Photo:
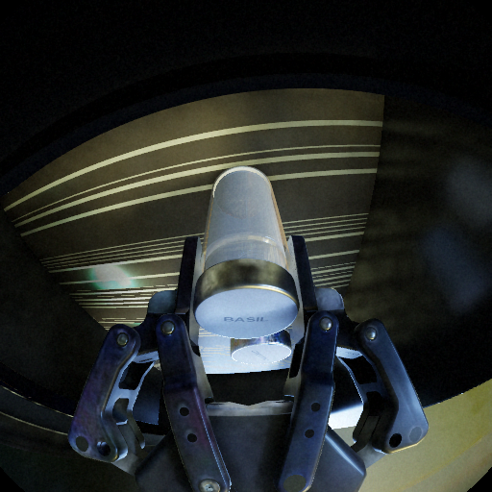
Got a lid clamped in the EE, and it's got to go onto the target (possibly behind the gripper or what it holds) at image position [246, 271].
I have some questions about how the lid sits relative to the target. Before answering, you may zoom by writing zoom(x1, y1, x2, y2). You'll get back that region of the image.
zoom(190, 190, 350, 350)
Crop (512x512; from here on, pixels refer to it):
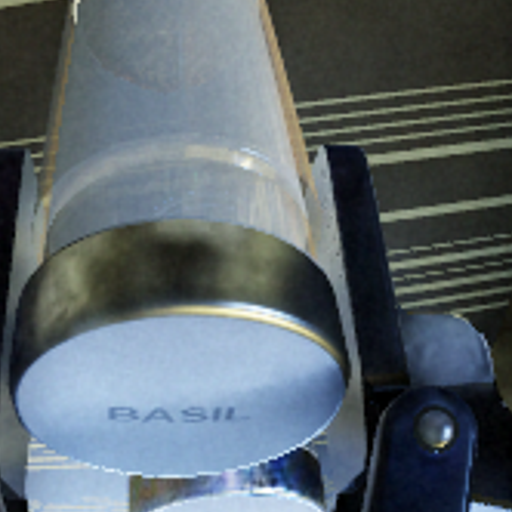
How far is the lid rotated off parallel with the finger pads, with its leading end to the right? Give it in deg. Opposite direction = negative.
-1
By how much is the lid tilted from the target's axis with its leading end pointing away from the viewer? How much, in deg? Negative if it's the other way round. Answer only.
0
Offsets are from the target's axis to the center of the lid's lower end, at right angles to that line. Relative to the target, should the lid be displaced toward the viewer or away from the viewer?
Toward the viewer
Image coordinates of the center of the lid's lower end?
[177, 325]
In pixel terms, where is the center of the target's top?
[178, 259]
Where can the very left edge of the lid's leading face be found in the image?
[19, 330]
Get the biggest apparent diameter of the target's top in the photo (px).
286
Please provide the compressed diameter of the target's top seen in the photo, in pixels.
188
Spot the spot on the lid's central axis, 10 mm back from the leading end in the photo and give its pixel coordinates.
[179, 386]
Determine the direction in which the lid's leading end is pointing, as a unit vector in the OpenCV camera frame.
[-0.04, -0.68, 0.73]
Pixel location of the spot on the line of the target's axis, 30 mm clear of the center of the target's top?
[188, 445]
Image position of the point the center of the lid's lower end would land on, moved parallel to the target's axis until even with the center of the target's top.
[174, 269]
